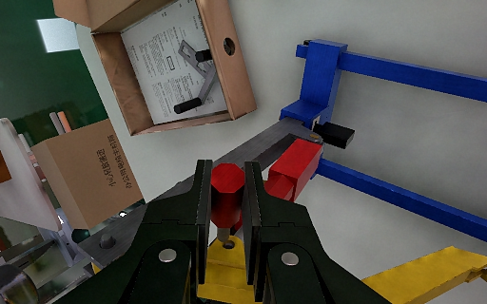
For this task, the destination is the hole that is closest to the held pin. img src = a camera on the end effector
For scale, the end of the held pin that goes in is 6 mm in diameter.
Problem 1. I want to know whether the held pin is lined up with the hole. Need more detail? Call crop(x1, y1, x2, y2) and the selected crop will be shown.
crop(170, 180, 290, 300)
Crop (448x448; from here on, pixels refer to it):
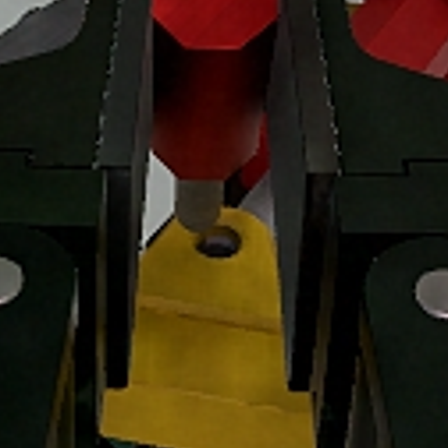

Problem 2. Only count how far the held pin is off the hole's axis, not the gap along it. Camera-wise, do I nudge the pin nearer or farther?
farther

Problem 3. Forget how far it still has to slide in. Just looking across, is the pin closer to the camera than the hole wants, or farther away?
closer

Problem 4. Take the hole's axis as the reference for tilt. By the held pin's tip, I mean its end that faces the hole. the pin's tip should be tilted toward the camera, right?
yes

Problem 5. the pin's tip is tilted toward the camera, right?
no
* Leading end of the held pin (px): (197, 216)
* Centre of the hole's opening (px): (218, 238)
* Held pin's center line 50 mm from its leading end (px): (211, 24)
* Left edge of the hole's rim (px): (195, 237)
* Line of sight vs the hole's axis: 45°
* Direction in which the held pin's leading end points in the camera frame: [-0.08, 0.59, 0.80]
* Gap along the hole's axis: 11.3 mm
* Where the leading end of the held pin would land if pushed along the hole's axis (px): (192, 277)
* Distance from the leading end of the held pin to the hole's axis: 8.1 mm
